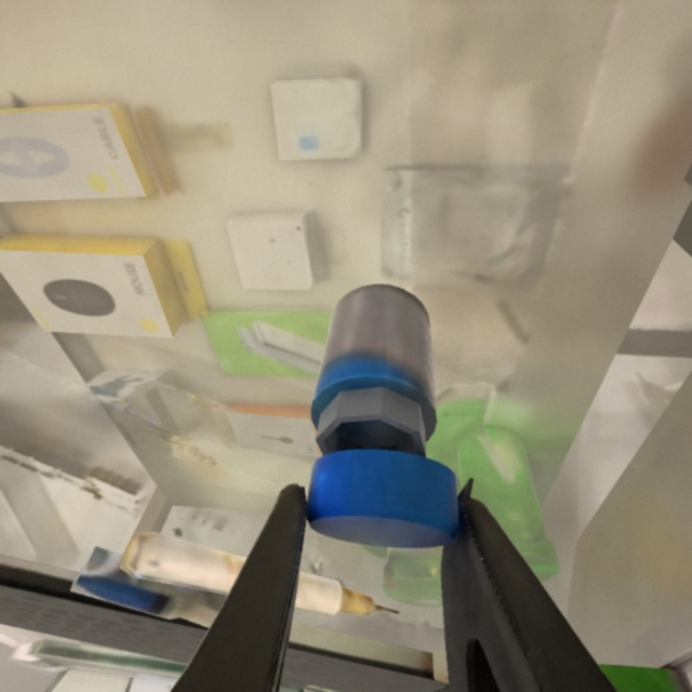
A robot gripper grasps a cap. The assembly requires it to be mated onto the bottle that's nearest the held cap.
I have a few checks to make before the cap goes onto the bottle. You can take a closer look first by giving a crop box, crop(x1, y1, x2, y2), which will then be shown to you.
crop(270, 360, 510, 600)
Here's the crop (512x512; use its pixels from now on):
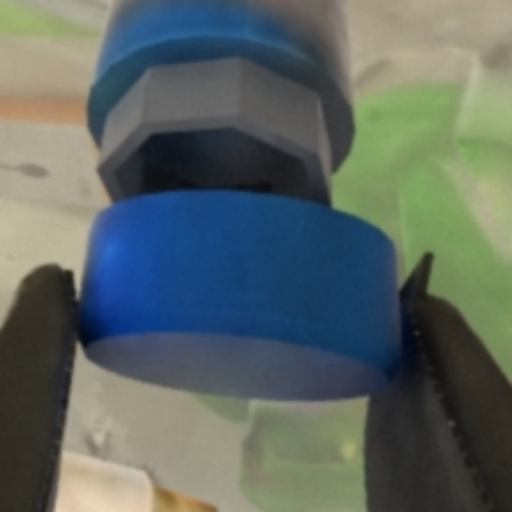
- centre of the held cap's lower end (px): (240, 247)
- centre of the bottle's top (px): (213, 191)
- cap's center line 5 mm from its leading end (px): (236, 307)
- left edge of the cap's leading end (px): (90, 233)
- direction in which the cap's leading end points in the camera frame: [0.10, -0.82, 0.57]
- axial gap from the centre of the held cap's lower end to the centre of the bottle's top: 3.7 mm
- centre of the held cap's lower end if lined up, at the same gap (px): (210, 228)
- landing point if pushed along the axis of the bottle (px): (241, 209)
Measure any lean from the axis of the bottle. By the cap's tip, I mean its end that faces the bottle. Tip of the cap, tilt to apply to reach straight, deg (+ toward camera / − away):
-14°
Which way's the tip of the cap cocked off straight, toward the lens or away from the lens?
Toward
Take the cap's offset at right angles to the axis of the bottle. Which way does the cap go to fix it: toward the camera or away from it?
Toward the camera, 2.4 mm.
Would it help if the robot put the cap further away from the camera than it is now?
No
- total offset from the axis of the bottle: 3.5 mm
